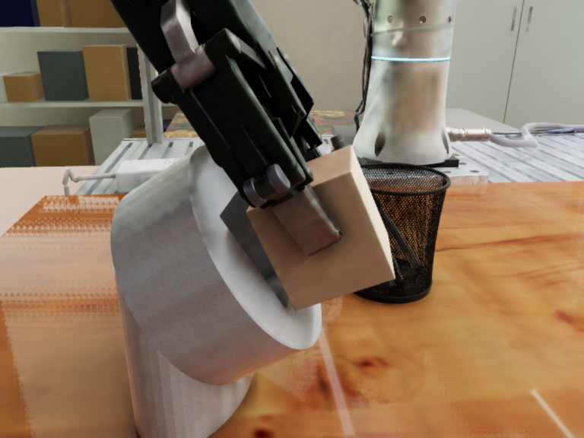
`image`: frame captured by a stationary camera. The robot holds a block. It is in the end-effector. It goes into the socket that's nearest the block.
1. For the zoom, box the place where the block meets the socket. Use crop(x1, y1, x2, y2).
crop(170, 120, 420, 370)
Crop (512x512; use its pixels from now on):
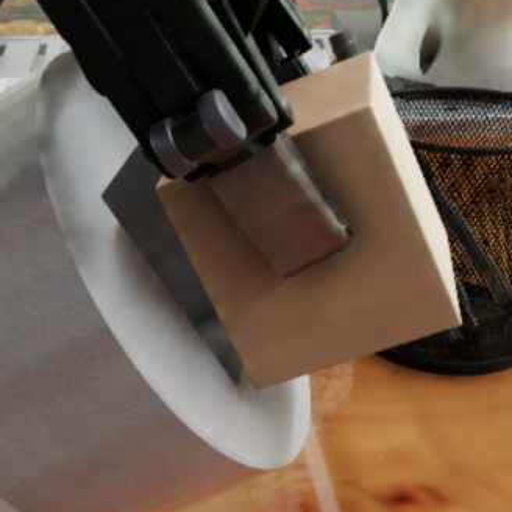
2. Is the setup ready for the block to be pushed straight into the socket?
Not yet. Swing the block's tail end 8° up in the image and 3° toward the camera, pivoting on its leading end. Move the block 4 mm up in the image and 4 mm away from the camera. Then slide it straight in.
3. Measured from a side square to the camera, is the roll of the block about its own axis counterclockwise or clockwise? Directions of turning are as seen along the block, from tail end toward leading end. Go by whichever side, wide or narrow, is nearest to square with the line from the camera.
counterclockwise
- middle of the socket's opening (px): (191, 248)
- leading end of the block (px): (221, 248)
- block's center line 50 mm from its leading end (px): (385, 188)
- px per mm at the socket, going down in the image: 3.4
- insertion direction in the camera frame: [-0.83, 0.46, 0.30]
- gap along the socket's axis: 10 mm
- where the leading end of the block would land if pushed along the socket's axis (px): (193, 263)
